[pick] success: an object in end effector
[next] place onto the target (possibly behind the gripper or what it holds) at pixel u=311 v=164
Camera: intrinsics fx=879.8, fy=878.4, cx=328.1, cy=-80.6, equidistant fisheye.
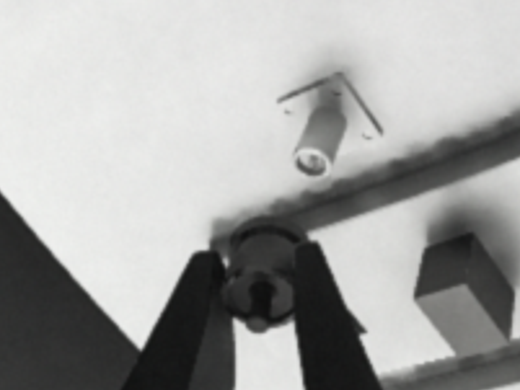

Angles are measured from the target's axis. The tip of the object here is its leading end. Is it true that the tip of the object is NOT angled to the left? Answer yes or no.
no
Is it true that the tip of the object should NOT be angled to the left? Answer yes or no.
yes
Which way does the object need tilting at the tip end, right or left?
Right
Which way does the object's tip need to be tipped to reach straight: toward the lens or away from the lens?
Toward the lens, by 12°.
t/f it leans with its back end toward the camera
true
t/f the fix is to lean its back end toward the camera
false
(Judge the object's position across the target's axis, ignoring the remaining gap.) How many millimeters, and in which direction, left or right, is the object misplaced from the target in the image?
0.8 mm, left
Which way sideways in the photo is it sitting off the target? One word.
left
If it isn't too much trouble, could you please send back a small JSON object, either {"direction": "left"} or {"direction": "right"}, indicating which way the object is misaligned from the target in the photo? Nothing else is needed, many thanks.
{"direction": "left"}
